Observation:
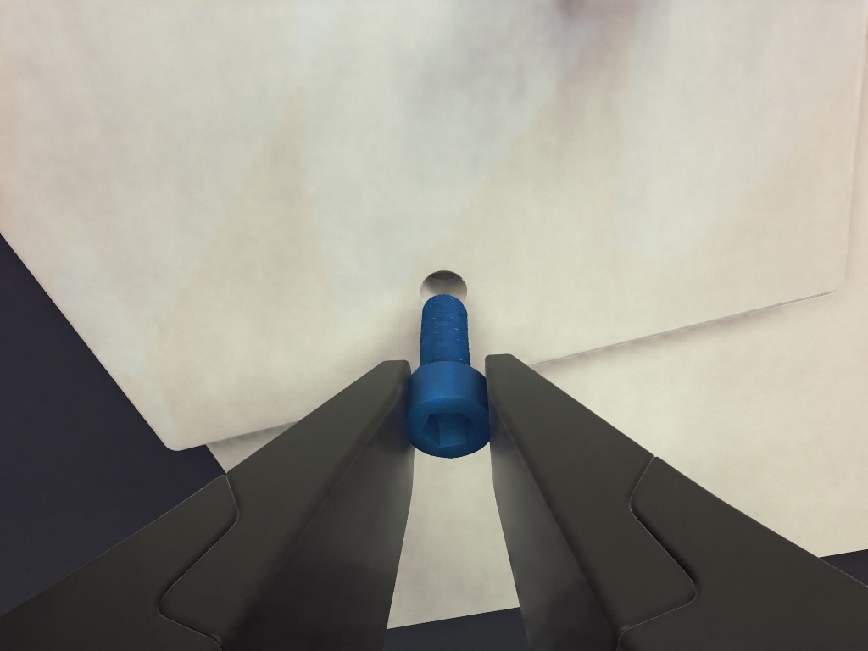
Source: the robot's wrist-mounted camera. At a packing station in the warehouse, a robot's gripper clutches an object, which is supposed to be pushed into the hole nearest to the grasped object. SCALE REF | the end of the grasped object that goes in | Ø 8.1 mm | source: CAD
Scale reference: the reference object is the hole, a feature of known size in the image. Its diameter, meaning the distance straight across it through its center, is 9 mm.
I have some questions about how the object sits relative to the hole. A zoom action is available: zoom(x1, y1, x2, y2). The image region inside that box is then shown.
zoom(290, 160, 560, 430)
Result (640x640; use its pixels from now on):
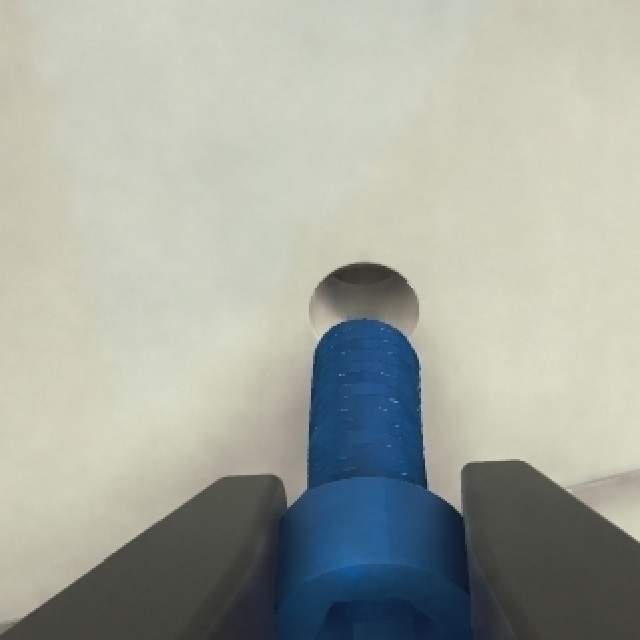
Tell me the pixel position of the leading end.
[366, 360]
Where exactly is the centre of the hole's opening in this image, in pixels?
[364, 313]
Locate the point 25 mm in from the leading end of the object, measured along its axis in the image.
[376, 605]
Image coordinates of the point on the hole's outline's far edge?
[365, 360]
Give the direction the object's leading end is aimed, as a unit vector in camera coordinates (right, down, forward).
[-0.01, -0.60, 0.80]
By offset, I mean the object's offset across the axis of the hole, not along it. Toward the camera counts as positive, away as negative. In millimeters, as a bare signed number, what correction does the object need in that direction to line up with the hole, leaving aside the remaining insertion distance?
-1.6
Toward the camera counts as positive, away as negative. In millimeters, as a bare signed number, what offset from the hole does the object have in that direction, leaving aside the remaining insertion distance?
1.6
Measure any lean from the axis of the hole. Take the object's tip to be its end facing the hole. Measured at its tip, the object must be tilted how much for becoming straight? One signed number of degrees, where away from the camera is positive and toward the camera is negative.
+5°
